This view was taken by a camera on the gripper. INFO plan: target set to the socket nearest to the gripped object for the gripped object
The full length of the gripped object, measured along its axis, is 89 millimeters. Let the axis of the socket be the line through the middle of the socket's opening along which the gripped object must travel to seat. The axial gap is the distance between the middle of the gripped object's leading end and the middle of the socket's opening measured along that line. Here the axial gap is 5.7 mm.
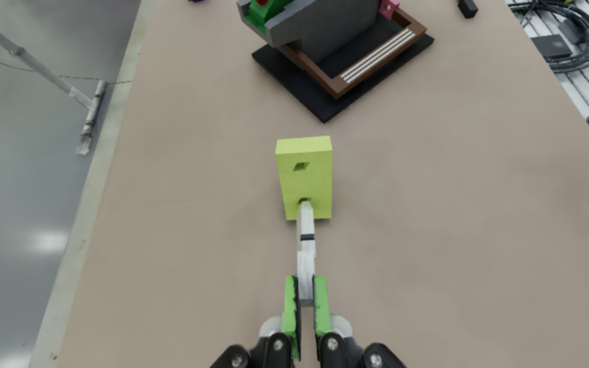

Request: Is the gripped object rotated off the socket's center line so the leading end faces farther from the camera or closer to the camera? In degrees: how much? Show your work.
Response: Leading end at (304, 202)
50 mm back along its center line: (305, 250)
If it were straight, that would be at (305, 248)
The difference has a component of 2.0 px farther from the camera
At about 0.75 px/mm, that's 2.0 / 0.75 = 2.7 mm
Its rear end leans asin(2.7 / 50) = 3° that way, so its leading end points closer to the camera
Final answer: closer, 3 degrees
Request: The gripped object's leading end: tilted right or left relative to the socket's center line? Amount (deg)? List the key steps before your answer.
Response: Leading end at (304, 202)
50 mm back along its center line: (305, 250)
If it were straight, that would be at (305, 248)
The difference has a component of 0.4 px right
At about 1.29 px/mm, that's 0.4 / 1.29 = 0.3 mm
Its rear end leans asin(0.3 / 50) = 0° that way
Final answer: 0 degrees
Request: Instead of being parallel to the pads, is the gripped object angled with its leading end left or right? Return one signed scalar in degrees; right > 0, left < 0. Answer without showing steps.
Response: 0
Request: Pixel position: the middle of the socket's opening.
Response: (304, 201)
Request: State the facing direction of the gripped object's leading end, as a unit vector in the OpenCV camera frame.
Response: [0.01, -0.68, 0.74]
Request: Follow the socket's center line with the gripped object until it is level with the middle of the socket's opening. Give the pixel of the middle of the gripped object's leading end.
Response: (304, 198)
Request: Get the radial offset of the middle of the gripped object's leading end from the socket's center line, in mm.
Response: 3.4 mm
